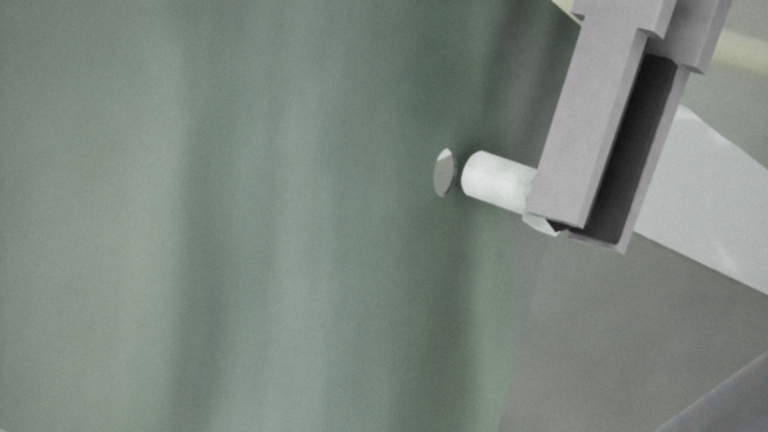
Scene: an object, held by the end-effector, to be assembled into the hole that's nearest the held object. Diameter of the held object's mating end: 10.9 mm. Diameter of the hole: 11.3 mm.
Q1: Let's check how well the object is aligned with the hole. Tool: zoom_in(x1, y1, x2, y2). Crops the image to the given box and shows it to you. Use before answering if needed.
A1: zoom_in(400, 110, 570, 280)
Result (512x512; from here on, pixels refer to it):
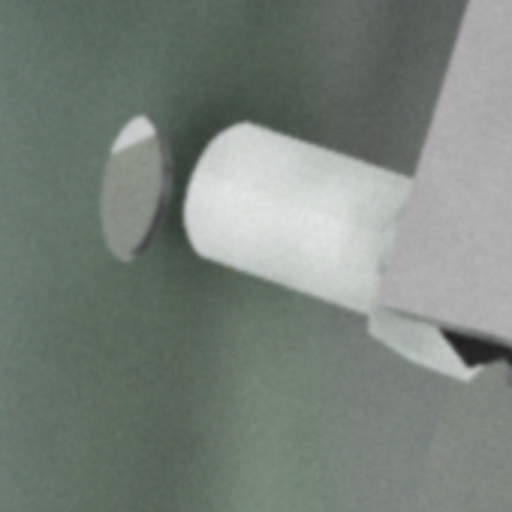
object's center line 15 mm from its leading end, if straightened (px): [392, 216]
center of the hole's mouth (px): [135, 188]
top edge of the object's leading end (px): [240, 120]
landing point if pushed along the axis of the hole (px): [178, 181]
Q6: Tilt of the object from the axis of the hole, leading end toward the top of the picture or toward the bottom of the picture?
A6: up
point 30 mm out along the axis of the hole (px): [483, 245]
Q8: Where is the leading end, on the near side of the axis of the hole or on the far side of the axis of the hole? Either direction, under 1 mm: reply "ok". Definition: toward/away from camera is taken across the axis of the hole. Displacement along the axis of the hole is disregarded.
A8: far side
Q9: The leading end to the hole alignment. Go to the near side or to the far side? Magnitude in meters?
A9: near side, 0.0067 m
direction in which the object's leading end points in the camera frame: [-0.81, -0.30, 0.50]
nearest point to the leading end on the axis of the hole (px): [178, 195]
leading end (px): [220, 188]
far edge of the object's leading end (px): [253, 193]
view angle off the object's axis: 61.5°
